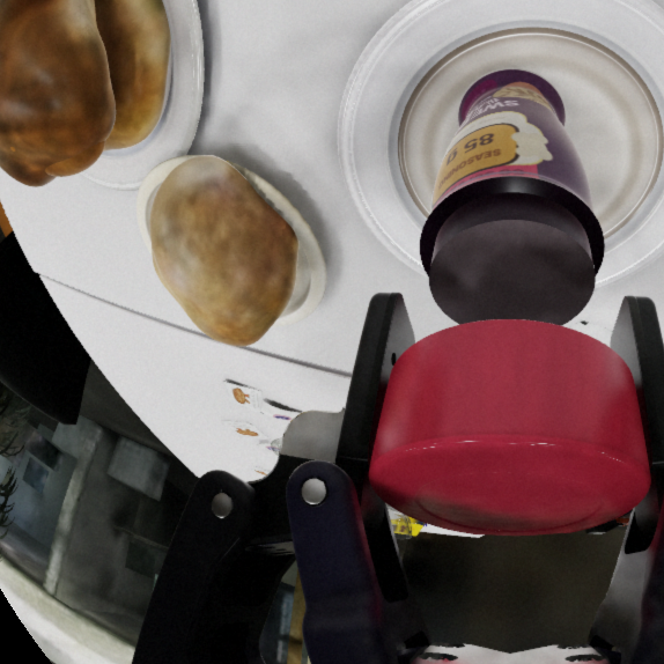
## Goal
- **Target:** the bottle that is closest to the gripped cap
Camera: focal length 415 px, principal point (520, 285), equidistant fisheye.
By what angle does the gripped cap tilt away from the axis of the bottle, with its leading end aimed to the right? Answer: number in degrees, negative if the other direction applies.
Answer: 1
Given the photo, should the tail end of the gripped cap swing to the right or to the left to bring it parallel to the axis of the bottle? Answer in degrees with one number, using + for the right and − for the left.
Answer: 1
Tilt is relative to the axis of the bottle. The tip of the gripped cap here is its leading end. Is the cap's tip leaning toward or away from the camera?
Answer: It's leaning away from the camera.
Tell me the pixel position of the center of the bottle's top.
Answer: (512, 287)
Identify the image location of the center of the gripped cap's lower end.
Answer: (511, 403)
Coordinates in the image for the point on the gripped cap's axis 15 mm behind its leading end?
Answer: (509, 471)
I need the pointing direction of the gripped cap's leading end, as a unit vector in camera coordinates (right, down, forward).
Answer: [0.01, -0.65, 0.76]
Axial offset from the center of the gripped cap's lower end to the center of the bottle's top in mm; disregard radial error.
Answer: 32.7 mm
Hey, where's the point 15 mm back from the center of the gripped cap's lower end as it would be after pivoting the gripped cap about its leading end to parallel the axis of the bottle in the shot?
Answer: (512, 473)
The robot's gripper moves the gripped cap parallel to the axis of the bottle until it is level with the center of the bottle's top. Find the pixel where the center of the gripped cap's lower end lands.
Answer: (510, 287)
